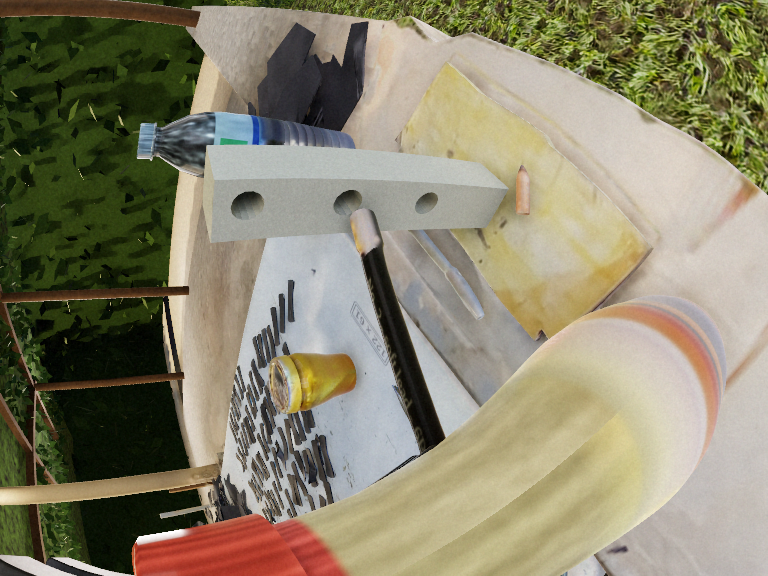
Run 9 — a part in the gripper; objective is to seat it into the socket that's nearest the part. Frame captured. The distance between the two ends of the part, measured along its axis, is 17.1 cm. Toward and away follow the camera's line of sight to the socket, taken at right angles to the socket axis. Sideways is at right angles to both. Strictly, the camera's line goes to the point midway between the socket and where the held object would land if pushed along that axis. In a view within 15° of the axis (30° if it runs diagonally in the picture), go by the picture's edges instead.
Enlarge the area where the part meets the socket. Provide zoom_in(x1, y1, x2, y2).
zoom_in(290, 140, 450, 300)
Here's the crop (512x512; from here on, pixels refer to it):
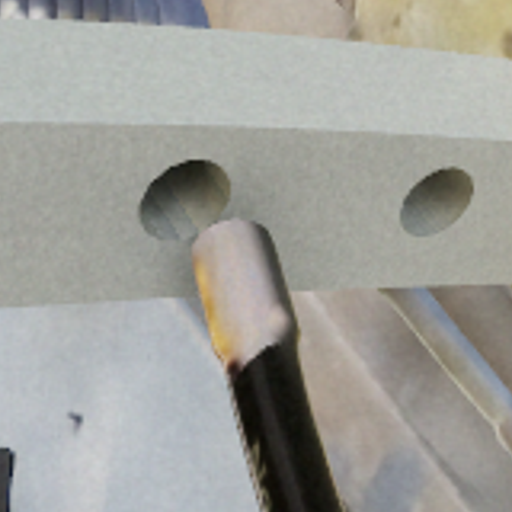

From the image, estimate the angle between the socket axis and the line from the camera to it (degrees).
44 degrees

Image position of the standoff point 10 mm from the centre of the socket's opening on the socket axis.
[213, 243]

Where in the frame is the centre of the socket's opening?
[185, 201]

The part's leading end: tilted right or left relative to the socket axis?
right

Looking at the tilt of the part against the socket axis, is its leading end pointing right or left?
right

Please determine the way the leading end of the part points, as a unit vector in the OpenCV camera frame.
[-0.25, -0.80, 0.55]

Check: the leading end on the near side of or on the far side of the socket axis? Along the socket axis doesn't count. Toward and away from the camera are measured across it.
far side

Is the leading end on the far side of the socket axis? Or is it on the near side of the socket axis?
far side

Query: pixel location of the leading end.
[230, 245]

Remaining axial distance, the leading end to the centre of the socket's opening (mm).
6 mm

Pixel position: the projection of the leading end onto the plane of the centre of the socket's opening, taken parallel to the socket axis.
[214, 222]

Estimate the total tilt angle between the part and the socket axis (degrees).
12 degrees

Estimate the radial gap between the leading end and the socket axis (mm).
7 mm
